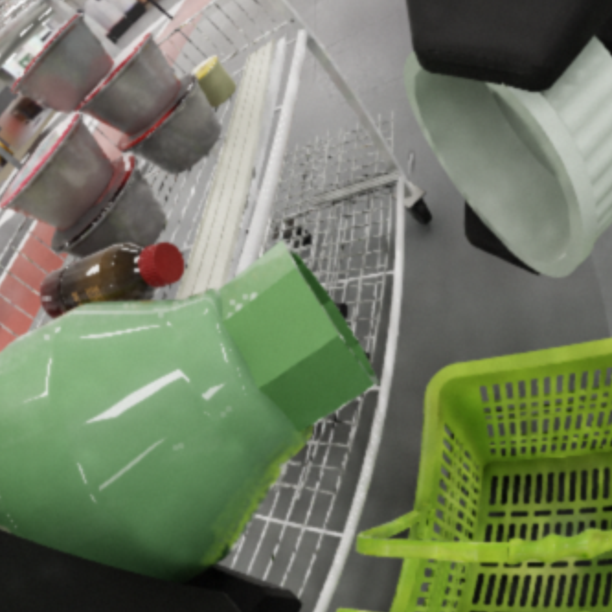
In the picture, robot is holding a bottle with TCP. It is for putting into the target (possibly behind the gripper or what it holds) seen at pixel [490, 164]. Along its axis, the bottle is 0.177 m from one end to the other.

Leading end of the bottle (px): [334, 312]
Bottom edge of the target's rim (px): [554, 262]
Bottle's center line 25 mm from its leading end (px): [208, 398]
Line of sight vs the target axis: 66°
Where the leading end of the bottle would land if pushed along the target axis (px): [474, 199]
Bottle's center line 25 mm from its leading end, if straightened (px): [206, 398]

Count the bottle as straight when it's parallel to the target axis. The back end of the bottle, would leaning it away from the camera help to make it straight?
No

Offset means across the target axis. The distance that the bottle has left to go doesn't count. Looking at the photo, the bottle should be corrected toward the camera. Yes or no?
Yes

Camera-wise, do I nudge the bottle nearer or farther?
nearer

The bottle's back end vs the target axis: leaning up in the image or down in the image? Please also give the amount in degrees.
0°

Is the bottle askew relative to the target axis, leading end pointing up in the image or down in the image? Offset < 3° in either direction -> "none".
none
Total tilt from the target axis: 2°
